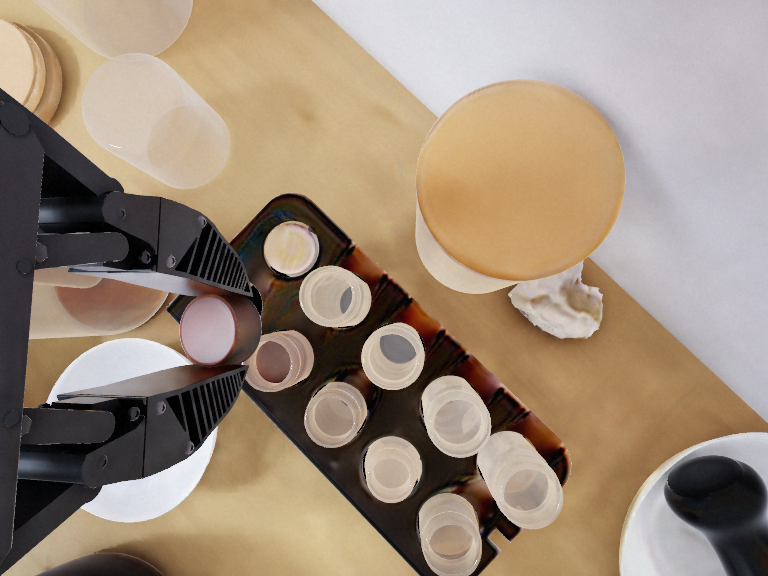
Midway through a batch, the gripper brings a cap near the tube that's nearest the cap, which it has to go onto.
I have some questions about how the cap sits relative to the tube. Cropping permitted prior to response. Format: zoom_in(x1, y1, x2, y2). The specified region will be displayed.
zoom_in(150, 230, 350, 430)
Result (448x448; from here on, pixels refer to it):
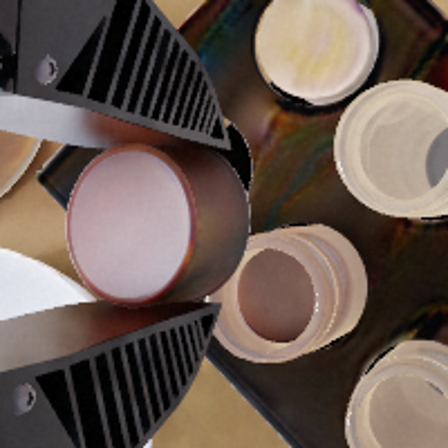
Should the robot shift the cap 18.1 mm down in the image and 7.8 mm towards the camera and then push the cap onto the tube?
Not yet. Tilt the cap's rear end 3 degrees down in the image and 15 degrees towards the camera, pivoting on its leading end. Then make that move, and guide it straight on.
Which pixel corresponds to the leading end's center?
[184, 222]
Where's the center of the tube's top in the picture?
[263, 299]
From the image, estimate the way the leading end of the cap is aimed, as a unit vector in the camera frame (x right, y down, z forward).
[0.33, 0.07, 0.94]
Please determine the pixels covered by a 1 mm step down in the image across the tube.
4.9
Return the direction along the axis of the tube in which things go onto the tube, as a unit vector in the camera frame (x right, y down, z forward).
[0.07, 0.07, 1.00]
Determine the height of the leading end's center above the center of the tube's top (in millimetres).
14.9 mm
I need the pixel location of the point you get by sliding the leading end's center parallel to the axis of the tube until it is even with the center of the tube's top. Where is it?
[214, 220]
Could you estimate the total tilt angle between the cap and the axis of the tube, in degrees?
15 degrees
